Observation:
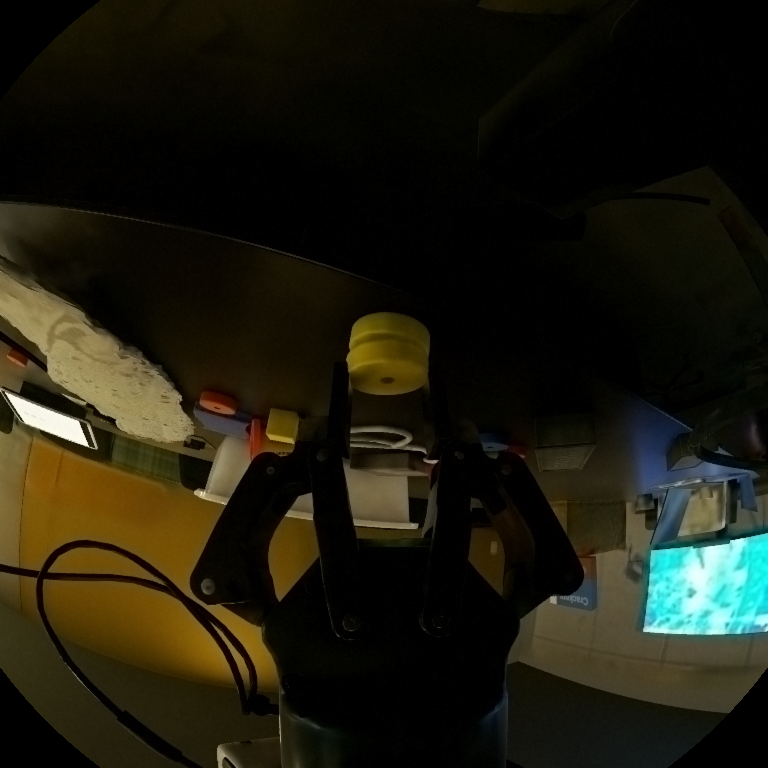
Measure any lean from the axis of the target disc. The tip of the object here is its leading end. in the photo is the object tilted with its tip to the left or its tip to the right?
left

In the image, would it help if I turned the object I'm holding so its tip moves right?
Yes

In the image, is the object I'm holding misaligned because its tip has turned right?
No
